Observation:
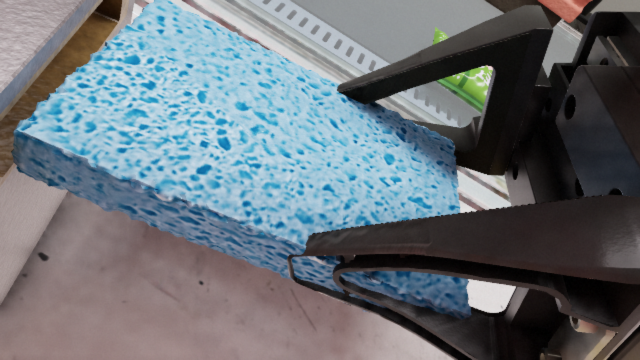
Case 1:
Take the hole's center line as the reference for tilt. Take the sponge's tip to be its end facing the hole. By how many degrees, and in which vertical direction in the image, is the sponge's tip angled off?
3° up

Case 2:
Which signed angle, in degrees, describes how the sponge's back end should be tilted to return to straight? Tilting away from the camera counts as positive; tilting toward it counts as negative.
+6°

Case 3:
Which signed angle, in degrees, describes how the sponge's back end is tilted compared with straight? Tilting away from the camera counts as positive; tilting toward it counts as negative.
-6°

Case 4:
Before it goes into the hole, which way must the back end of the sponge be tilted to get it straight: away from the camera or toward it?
The back end must be tilted 6° away from the camera.
